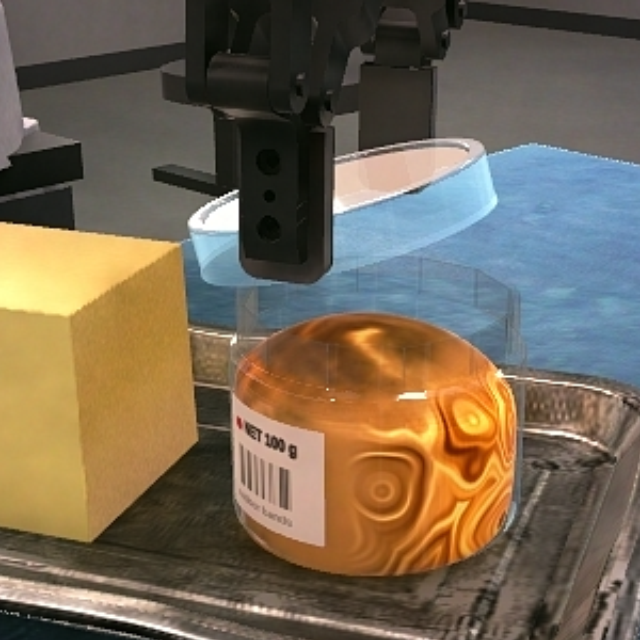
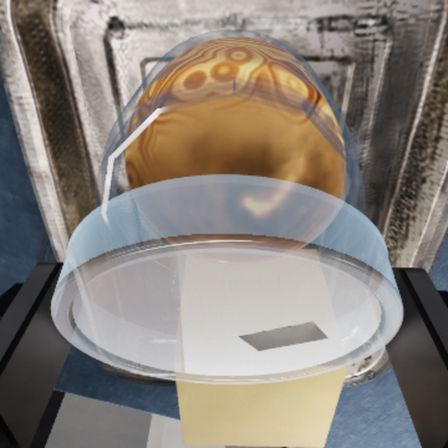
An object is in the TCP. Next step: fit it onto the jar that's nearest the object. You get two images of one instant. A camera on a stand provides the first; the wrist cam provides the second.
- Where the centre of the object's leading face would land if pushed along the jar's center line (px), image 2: (227, 241)
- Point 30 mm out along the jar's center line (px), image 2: (227, 295)
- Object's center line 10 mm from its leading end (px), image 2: (226, 317)
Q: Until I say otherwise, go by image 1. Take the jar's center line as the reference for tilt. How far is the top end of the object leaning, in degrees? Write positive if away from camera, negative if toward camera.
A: +4.4°
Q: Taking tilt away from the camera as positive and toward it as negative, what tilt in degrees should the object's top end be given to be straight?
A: -4.4°
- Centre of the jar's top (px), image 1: (378, 296)
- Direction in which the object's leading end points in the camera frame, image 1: [0.25, 0.93, 0.28]
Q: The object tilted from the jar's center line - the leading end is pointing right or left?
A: Right
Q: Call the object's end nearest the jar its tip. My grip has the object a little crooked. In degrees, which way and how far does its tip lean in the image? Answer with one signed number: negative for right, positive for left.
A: -14.4°
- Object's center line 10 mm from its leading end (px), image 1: (338, 198)
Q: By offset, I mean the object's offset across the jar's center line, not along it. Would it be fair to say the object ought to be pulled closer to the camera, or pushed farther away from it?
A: pulled
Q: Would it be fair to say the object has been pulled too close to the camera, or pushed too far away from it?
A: pushed
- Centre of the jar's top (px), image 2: (229, 218)
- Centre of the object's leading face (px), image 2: (226, 282)
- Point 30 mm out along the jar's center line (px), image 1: (379, 191)
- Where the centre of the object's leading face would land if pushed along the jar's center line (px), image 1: (348, 292)
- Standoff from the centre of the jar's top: 17.2 mm
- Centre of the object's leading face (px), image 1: (348, 233)
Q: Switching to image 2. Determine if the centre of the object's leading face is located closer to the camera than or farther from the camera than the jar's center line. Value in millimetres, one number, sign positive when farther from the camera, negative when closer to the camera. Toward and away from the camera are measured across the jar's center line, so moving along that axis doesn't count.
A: 9.1
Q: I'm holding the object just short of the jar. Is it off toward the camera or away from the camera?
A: It's off away from the camera.
